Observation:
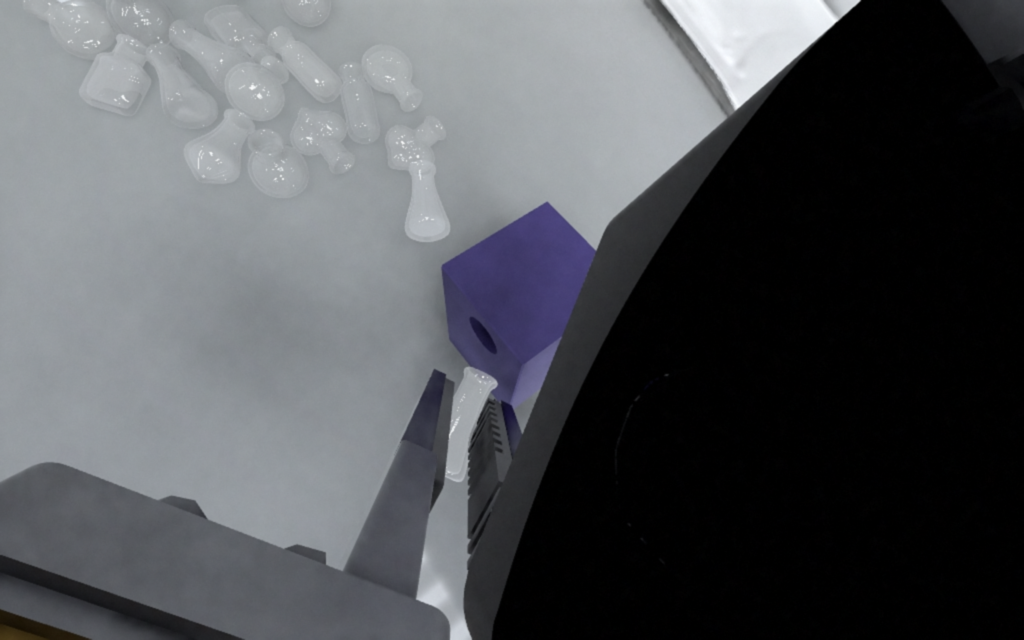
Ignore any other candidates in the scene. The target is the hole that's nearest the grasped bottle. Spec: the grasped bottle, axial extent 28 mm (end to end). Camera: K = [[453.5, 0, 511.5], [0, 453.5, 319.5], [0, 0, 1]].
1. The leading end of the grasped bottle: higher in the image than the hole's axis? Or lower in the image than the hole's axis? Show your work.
Leading end at (482, 374), hole at (482, 335)
Gap along the axis ≈ 4.6 mm
Pushed straight in, it lands at (495, 365)
Its miss has a component of 31.5 px toward the bottom of the picture
Scale that way ≈ 3.64 px/mm
Offset = 31.5 / 3.64 = 8.7 mm
=> lower

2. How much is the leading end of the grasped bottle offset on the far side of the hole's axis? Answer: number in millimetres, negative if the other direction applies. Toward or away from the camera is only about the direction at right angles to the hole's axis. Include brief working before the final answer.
Leading end at (482, 374), hole at (482, 335)
Gap along the axis ≈ 4.6 mm
Pushed straight in, it lands at (495, 365)
Its miss has a component of 7.5 px further from the camera
Scale that way ≈ 0.9 px/mm
Offset = 7.5 / 0.9 = 8.3 mm
=> +8.3

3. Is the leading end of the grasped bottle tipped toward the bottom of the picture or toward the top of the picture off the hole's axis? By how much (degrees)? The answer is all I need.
up, 27°

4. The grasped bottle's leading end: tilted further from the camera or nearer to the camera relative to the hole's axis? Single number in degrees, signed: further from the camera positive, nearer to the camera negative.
+5
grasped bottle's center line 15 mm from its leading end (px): (457, 423)
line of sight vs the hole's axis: 75°
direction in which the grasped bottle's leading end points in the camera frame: [0.42, -0.83, 0.37]
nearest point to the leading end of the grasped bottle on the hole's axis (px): (469, 345)
